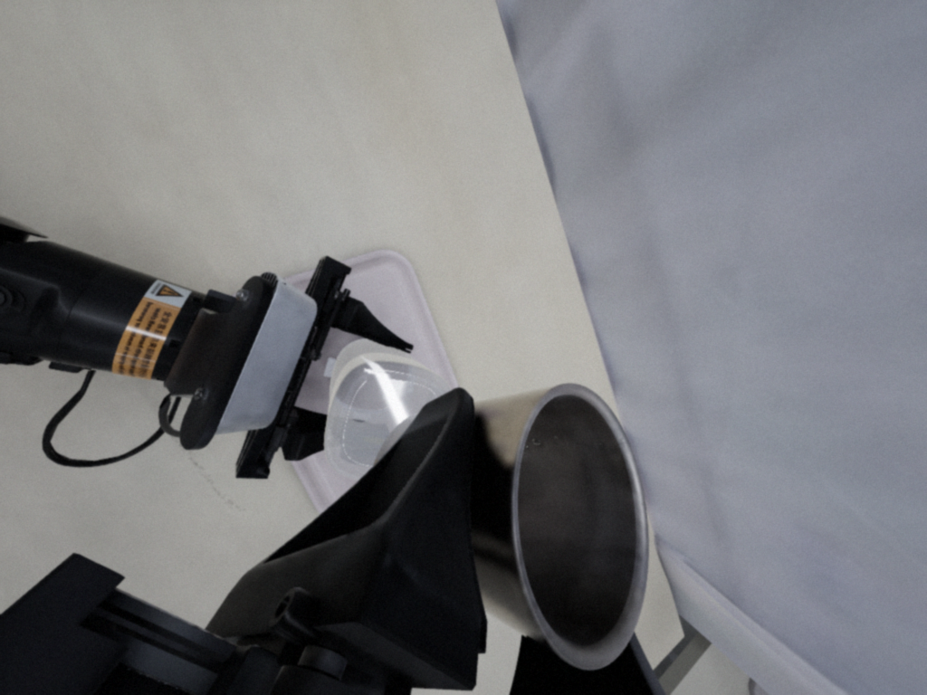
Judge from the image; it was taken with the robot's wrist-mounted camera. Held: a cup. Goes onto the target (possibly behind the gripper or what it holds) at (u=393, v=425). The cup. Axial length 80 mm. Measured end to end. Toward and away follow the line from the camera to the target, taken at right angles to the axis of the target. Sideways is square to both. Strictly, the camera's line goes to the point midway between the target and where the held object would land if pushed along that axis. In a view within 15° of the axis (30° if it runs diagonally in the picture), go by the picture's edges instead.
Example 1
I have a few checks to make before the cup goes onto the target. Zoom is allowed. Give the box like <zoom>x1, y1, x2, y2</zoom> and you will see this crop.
<zoom>160, 145, 710, 695</zoom>
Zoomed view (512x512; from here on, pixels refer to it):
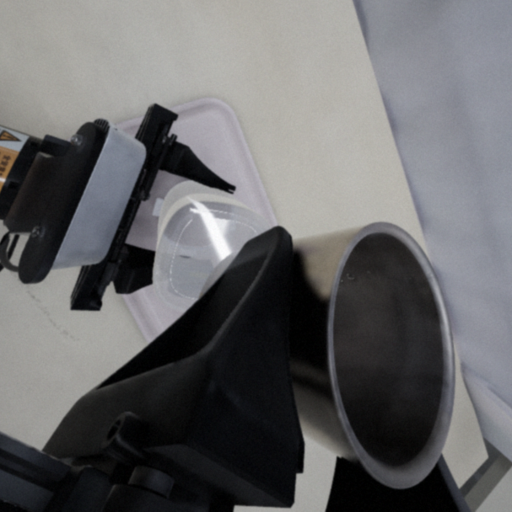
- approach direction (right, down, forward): [-0.35, -0.06, 0.93]
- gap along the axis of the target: 0.0200 m
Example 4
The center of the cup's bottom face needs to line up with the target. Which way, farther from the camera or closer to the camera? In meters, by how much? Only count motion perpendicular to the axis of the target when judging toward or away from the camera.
0.0291 m closer
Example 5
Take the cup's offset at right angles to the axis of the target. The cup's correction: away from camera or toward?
Toward the camera.
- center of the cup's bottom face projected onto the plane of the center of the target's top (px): (249, 296)
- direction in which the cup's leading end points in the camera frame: [-0.63, 0.26, 0.73]
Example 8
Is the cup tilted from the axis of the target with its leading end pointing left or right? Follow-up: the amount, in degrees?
26 degrees left
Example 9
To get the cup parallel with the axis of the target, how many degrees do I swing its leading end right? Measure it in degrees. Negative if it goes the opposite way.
26
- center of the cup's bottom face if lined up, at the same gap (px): (223, 273)
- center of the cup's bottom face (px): (258, 313)
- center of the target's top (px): (217, 260)
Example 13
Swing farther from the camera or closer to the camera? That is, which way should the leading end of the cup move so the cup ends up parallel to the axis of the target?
closer
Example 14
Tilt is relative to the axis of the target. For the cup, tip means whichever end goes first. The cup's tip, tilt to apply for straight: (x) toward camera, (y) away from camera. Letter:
x
